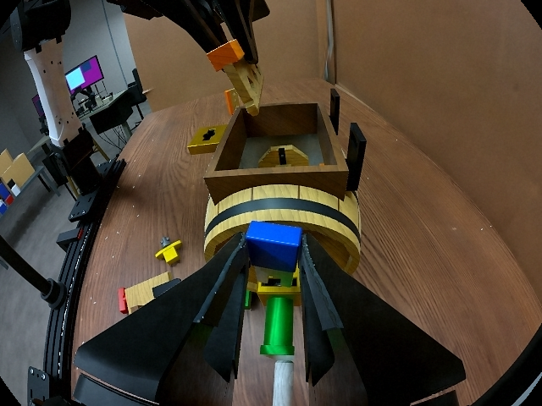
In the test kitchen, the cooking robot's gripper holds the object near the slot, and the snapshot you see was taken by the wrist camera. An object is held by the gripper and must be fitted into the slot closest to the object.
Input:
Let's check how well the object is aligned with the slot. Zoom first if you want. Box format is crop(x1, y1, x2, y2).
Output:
crop(230, 230, 330, 330)
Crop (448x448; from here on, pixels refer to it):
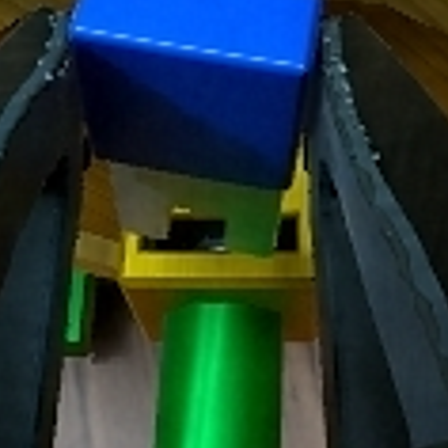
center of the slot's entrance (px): (219, 232)
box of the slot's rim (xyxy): [141, 213, 297, 249]
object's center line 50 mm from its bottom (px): (196, 14)
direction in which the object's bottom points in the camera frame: [0.02, 0.70, 0.71]
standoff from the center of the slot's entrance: 5.8 mm
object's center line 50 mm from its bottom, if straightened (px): (147, 21)
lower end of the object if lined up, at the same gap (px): (216, 215)
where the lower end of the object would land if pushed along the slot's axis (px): (203, 256)
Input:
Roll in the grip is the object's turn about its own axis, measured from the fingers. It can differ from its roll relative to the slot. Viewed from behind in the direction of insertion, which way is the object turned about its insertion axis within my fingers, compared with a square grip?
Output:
Clockwise
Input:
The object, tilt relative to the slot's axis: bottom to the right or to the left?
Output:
left
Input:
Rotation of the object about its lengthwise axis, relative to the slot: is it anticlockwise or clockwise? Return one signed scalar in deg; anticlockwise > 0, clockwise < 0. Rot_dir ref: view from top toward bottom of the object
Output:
-9
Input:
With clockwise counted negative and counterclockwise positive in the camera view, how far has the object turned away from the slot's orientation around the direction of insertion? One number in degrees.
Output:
-9°
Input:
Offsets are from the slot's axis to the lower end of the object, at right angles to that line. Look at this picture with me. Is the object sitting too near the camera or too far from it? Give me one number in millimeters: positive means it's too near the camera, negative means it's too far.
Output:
+3.0 mm
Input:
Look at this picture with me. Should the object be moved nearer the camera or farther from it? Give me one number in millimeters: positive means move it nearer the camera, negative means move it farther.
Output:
-3.0 mm
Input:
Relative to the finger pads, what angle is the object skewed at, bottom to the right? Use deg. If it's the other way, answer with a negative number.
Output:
0
